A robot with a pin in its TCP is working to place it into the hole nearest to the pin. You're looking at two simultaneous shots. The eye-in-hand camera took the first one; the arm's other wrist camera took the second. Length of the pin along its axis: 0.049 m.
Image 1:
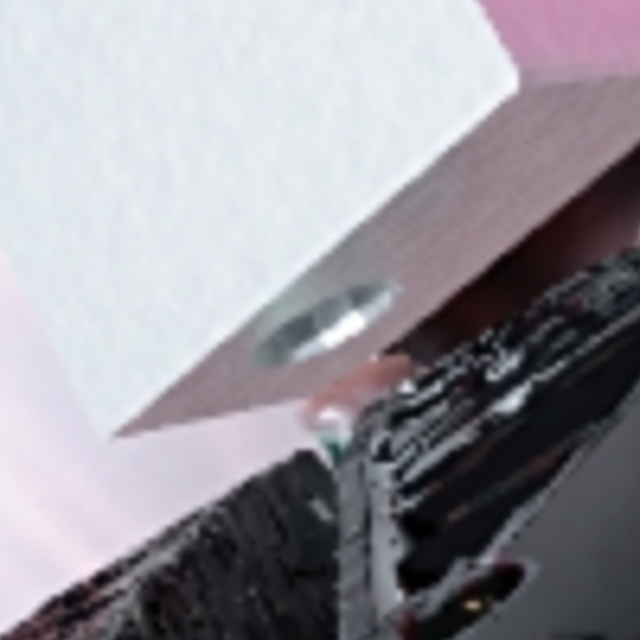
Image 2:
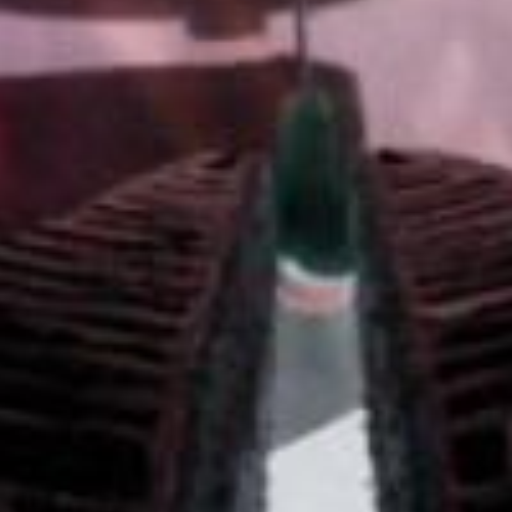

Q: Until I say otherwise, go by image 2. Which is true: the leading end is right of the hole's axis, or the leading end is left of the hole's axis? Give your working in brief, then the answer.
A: Leading end at (317, 277), hole at (308, 329)
Gap along the axis ≈ 2.9 mm
Pushed straight in, it lands at (318, 299)
Its miss has a component of 11.2 px right
Scale that way ≈ 13.09 px/mm
Offset = 11.2 / 13.09 = 0.9 mm
So: Right

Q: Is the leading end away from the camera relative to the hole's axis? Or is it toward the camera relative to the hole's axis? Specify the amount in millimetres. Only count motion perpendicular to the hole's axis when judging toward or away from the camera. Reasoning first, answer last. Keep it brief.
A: Image 2: leading end at (317, 277), hole at (308, 329)
Image 1: leading end at (351, 386), hole at (325, 325)
Let g be the gap along the axis, d the offset away from image 2's camera, and s the offset to the right in image 2
s ≈ 0.9 mm
In image 2 it looks 4.0 mm out along the axis: 0.58 g + 0.81 d = 4.0
In image 1 it looks 3.5 mm out along the axis: 0.97 g + 0.25 d + 0.05 s = 3.5
Solving: g = 2.8 mm, d = 2.9 mm
So: 2.9 mm away

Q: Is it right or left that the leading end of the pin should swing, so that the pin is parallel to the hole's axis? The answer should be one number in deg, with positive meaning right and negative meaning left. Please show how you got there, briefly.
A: Leading end at (317, 277)
20 mm back along its center line: (304, 100)
If it were straight, that would be at (309, 108)
The difference has a component of 4.4 px left
At about 14.23 px/mm, that's 4.4 / 14.23 = 0.3 mm
Its tail end leans asin(0.3 / 20) = 1° that way, so its leading end points right
So: -1

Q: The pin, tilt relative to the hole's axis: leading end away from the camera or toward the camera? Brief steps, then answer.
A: If it were straight, the pin would be seen about 37° from end-on
It's seen about 39° from end-on
Its tail end leans 39 - 37 = 2° away from the camera, so its leading end points toward the camera
So: Toward

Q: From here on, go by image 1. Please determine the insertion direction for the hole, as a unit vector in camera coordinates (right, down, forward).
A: [-0.46, -0.83, 0.33]

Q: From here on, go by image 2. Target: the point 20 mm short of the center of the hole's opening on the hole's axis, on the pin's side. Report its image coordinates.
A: (300, 165)

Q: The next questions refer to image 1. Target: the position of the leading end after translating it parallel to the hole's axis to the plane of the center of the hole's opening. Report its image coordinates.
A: (326, 340)

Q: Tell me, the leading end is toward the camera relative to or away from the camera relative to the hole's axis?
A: Away

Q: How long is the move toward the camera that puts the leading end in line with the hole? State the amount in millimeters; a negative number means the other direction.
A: 3.0
